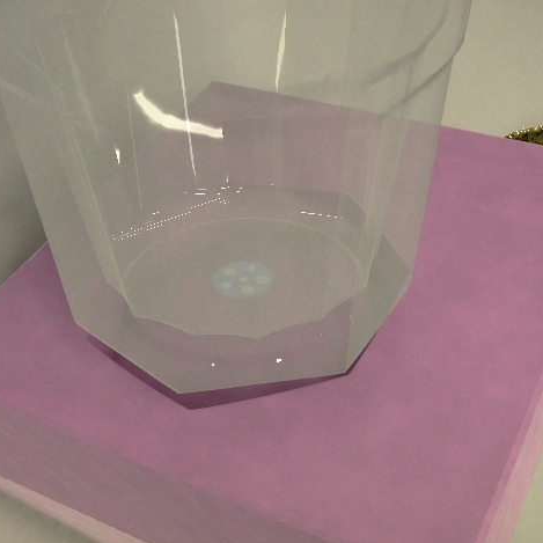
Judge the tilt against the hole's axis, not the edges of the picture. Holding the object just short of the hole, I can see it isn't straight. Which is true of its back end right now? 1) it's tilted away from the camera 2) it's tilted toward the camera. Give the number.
1
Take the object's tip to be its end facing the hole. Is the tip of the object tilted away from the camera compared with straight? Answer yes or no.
no
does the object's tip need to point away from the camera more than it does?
yes
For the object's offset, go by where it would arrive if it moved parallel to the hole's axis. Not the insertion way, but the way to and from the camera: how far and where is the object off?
9.7 mm too close to the camera
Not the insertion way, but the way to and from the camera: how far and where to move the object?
9.7 mm farther from the camera
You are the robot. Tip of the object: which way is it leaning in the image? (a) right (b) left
b
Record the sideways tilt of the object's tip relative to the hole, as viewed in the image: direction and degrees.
Left, 7°
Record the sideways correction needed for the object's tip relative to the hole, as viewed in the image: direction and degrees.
Right, 7°
